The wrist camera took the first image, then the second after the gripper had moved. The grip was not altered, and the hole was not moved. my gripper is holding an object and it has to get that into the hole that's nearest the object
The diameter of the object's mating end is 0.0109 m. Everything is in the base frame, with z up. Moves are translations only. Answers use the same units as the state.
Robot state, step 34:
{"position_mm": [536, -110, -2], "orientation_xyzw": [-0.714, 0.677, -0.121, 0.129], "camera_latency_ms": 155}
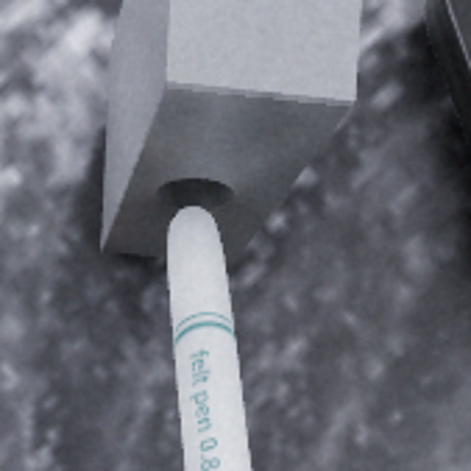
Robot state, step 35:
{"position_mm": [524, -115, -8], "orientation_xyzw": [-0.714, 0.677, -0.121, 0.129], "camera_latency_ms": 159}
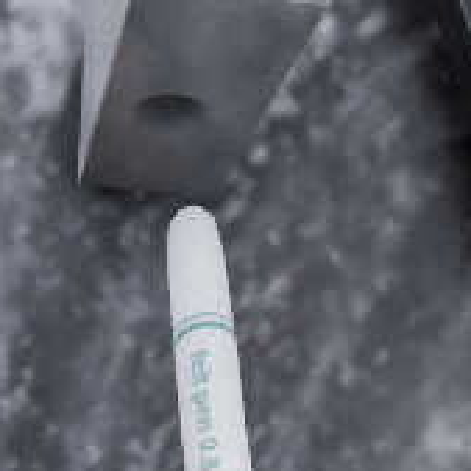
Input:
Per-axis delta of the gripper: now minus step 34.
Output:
[-12, -5, -6]
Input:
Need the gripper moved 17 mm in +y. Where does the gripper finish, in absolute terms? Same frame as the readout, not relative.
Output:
[524, -98, -8]
